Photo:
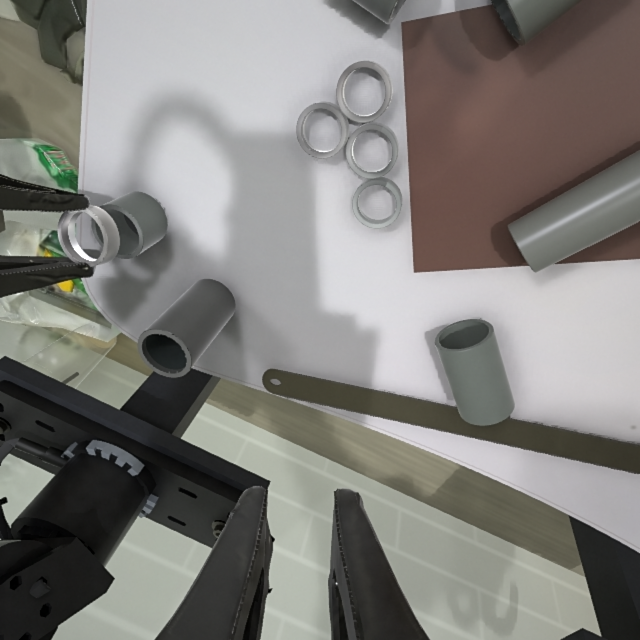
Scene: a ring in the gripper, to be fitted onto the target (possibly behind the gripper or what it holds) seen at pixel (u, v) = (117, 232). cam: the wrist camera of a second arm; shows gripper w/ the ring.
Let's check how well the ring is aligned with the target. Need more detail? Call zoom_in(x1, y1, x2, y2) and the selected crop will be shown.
zoom_in(40, 160, 190, 310)
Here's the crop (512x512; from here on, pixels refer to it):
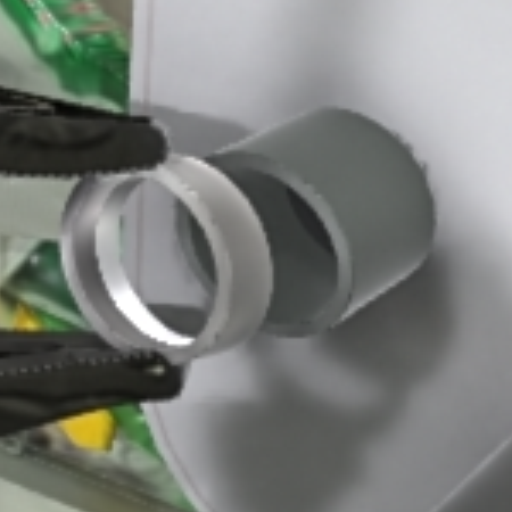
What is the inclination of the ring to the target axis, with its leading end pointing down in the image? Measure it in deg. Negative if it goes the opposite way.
13
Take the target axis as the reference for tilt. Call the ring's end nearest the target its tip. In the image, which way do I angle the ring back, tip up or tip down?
Tip up
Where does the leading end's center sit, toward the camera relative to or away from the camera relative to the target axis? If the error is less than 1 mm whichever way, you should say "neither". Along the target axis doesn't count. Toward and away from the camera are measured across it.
away
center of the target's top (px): [262, 248]
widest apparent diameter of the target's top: 212 px
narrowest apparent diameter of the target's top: 148 px
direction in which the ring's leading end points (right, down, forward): [0.28, -0.30, 0.91]
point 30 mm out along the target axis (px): [107, 337]
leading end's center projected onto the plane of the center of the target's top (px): [213, 243]
